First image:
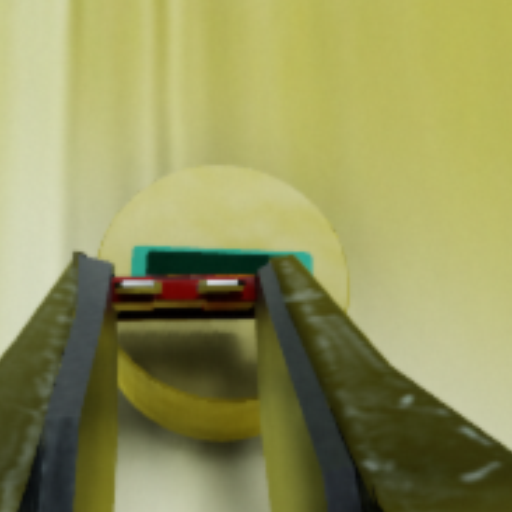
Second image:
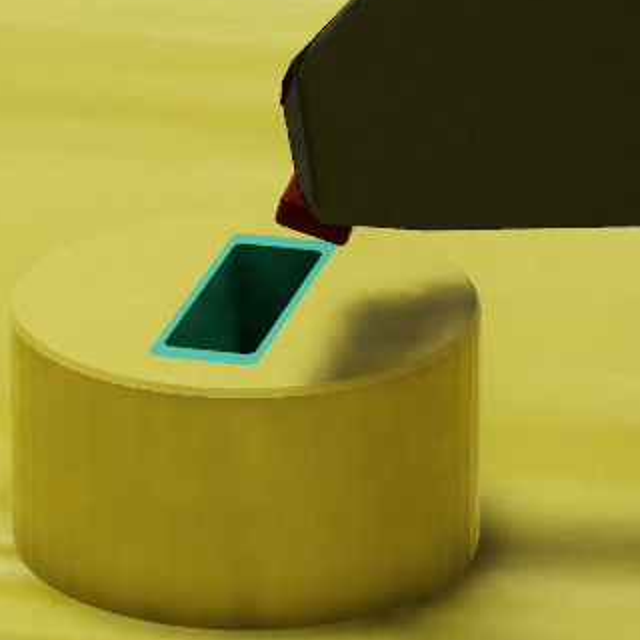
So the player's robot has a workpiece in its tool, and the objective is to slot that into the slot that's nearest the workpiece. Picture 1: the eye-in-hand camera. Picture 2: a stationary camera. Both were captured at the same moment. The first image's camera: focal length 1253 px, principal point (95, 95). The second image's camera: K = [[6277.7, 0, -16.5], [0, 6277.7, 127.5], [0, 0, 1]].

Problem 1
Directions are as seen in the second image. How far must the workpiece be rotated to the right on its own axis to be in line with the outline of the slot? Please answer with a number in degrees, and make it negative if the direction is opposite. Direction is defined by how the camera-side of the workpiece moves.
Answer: -4

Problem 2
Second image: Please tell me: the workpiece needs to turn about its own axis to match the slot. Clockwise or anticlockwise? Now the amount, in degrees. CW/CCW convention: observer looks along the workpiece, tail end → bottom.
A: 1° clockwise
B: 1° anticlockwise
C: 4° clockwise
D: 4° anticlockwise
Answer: C

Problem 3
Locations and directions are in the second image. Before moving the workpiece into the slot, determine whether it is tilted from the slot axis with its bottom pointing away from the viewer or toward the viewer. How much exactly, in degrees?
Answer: Away, 4°

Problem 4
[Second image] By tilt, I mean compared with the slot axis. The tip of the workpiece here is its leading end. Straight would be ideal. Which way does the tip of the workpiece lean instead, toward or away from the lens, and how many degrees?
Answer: Away from the lens, 4°

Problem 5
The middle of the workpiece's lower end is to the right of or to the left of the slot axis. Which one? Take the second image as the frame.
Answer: Right

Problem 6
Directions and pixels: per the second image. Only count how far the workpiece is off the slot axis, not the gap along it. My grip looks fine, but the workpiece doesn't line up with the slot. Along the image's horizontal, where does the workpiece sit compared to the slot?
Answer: To the right of it.

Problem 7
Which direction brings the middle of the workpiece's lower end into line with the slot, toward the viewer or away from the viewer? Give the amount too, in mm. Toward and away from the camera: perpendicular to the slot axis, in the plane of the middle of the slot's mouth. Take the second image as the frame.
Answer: Away, 7.7 mm

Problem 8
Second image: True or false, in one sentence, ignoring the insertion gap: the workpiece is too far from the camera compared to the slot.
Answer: False, it is not too far from the camera.

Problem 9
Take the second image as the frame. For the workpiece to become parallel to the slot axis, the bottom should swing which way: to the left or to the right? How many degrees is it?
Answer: Right, 16°

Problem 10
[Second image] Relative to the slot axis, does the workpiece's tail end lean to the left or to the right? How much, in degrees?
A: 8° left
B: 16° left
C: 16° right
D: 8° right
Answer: C
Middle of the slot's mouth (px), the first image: (221, 276)
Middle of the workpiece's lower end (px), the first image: (177, 298)
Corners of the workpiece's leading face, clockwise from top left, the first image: (100, 278), (254, 275), (256, 319), (100, 322)
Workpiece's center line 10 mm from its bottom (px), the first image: (178, 291)
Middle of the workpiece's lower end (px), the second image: (333, 187)
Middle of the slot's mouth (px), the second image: (244, 297)
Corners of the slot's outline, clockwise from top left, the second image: (236, 242), (324, 251), (253, 355), (161, 345)
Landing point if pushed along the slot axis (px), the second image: (333, 338)
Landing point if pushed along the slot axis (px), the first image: (177, 331)
